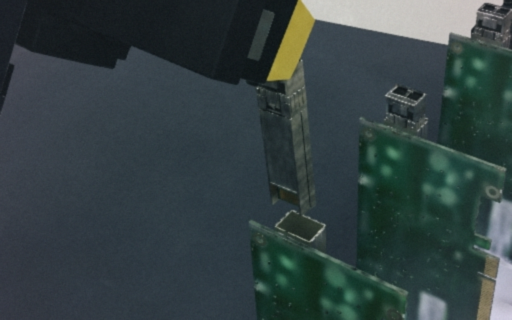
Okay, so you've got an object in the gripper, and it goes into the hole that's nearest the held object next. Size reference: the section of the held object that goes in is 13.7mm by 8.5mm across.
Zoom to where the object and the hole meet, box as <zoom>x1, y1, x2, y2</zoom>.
<zoom>180, 70, 380, 270</zoom>
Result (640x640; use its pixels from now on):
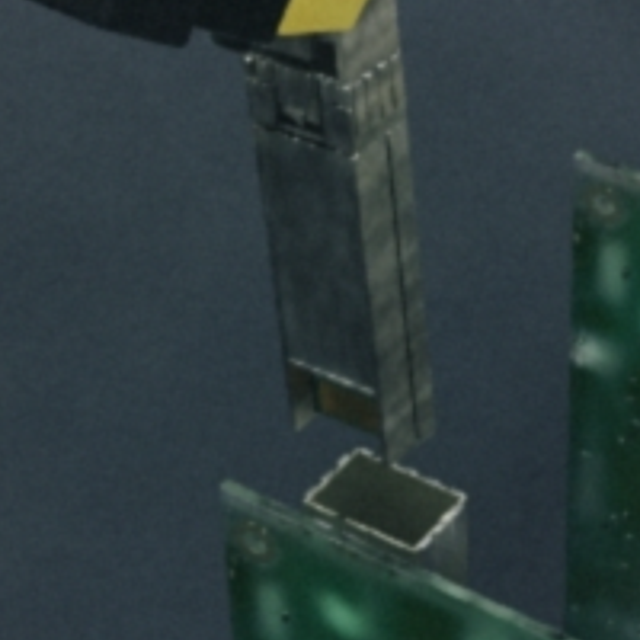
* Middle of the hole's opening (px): [385, 499]
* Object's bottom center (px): [363, 434]
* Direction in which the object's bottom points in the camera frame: [0.11, 0.82, 0.56]
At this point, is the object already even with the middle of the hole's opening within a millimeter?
No
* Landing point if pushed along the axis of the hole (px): [366, 488]
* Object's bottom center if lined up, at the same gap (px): [383, 445]
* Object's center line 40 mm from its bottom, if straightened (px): [351, 129]
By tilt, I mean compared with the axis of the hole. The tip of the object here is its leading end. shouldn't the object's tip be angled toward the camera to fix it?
no
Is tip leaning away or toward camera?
toward
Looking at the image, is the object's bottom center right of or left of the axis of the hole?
Left
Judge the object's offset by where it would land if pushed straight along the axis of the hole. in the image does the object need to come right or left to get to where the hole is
right
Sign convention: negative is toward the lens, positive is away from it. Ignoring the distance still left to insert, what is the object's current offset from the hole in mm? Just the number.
2
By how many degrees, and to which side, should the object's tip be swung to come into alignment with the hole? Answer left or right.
3 degrees, left
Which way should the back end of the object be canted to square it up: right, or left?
It should be canted right.
